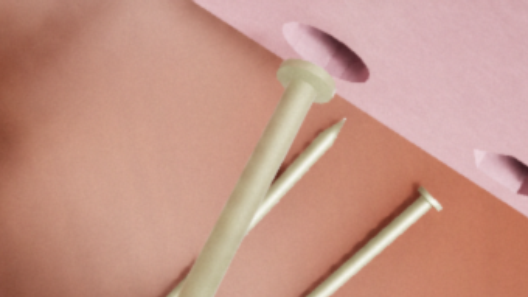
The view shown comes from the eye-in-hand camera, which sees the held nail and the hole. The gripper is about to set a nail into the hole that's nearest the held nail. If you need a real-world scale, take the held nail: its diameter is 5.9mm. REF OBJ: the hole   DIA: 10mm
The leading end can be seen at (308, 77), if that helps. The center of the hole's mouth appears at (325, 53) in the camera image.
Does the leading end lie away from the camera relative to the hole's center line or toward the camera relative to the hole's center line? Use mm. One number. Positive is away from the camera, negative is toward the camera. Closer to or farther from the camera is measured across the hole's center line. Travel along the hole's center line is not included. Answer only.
-2
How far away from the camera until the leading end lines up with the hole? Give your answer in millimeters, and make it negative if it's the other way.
+2
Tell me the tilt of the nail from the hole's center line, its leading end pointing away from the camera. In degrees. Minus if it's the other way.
+10
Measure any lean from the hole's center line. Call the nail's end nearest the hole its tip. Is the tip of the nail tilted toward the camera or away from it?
away
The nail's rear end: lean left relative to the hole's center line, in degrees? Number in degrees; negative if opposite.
-4
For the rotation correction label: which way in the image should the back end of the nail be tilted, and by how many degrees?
Left, 4°
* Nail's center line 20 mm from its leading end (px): (217, 254)
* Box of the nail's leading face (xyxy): [280, 58, 336, 96]
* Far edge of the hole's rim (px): (316, 67)
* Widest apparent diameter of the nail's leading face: 61 px
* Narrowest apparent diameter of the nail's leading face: 29 px
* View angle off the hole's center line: 71 degrees
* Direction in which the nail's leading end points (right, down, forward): [0.46, -0.87, 0.20]
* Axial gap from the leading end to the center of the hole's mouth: 4 mm
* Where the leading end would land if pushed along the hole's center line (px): (327, 46)
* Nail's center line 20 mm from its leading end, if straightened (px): (199, 250)
